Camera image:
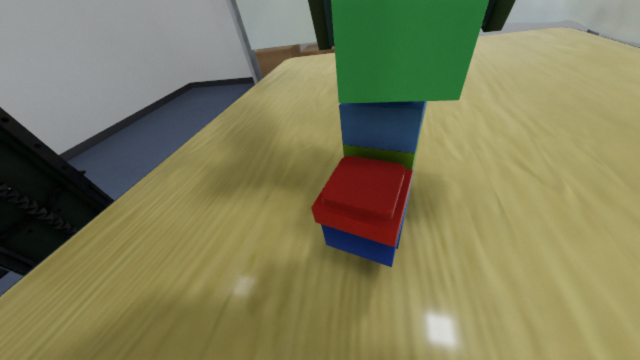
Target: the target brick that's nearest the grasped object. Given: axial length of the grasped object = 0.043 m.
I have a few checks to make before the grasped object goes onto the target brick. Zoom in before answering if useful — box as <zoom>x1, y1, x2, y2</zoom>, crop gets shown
<zoom>240, 0, 540, 300</zoom>
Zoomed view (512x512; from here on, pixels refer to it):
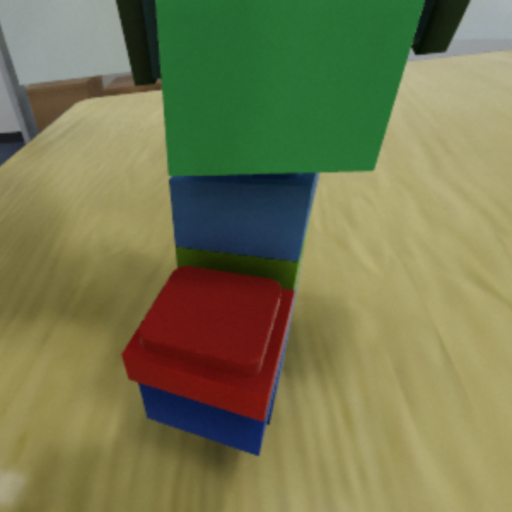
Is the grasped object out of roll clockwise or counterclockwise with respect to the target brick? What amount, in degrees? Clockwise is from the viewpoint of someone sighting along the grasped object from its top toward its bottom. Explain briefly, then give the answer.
Across its bottom, its midline runs from (183, 146) to (356, 137)
Matched to the target brick, that would run from (186, 141) to (357, 143)
So it's rolled about 11° counterclockwise
=> counterclockwise, 11°
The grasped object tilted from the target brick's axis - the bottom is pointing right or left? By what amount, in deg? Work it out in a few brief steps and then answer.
Bottom at (264, 142)
10 mm back along its center line: (269, 83)
If it were straight, that would be at (269, 83)
The difference has a component of 0.8 px right
At about 6.01 px/mm, that's 0.8 / 6.01 = 0.1 mm
Its top leans asin(0.1 / 10) = 1° that way, so its bottom points left
=> left, 1°
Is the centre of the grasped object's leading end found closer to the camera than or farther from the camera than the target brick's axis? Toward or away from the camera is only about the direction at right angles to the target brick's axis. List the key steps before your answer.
Bottom at (264, 142), target brick at (211, 306)
Gap along the axis ≈ 29.5 mm
Pushed straight on, it lands at (254, 264)
Its miss has a component of 43.1 px farther from the camera
Scale that way ≈ 2.68 px/mm
Offset = 43.1 / 2.68 = 16.1 mm
=> farther
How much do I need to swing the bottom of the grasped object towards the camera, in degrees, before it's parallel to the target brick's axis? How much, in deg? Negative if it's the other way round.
-2
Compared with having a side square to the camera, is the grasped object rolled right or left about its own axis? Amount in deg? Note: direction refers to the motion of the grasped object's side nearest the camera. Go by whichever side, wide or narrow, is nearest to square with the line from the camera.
right, 1°
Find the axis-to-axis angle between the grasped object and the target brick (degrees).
2°
